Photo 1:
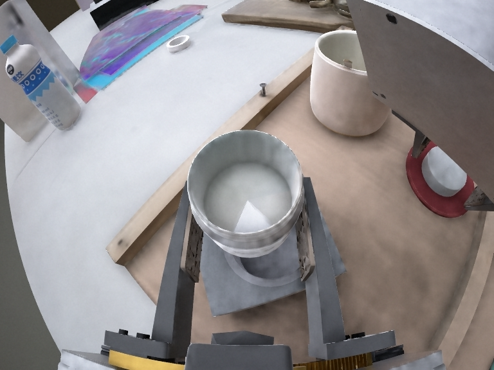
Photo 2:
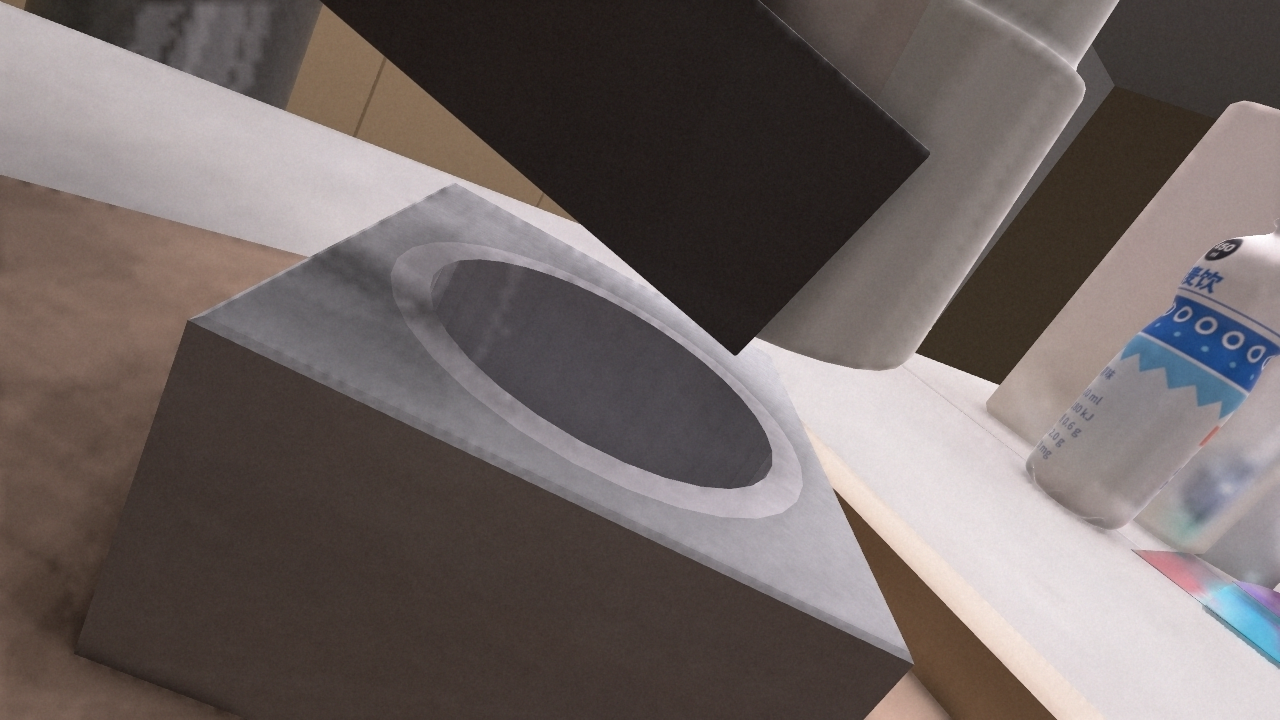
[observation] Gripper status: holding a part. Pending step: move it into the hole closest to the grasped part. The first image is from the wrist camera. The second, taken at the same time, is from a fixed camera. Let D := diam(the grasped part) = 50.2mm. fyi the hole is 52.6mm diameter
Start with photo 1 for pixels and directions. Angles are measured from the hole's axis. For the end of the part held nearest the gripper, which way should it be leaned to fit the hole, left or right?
left

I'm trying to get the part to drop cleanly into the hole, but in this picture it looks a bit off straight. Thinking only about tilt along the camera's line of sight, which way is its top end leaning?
Toward the camera

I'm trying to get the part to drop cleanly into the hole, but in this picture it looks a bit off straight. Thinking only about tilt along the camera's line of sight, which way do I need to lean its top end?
Away from the camera

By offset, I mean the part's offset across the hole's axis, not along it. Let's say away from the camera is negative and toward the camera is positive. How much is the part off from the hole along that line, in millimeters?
-11.8 mm

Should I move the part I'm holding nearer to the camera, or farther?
I should move it nearer.

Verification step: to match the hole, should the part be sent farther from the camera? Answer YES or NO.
NO

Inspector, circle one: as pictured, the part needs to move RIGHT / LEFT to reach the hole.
Right

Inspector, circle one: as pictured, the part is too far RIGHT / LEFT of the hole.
Left

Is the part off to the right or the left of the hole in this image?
The left
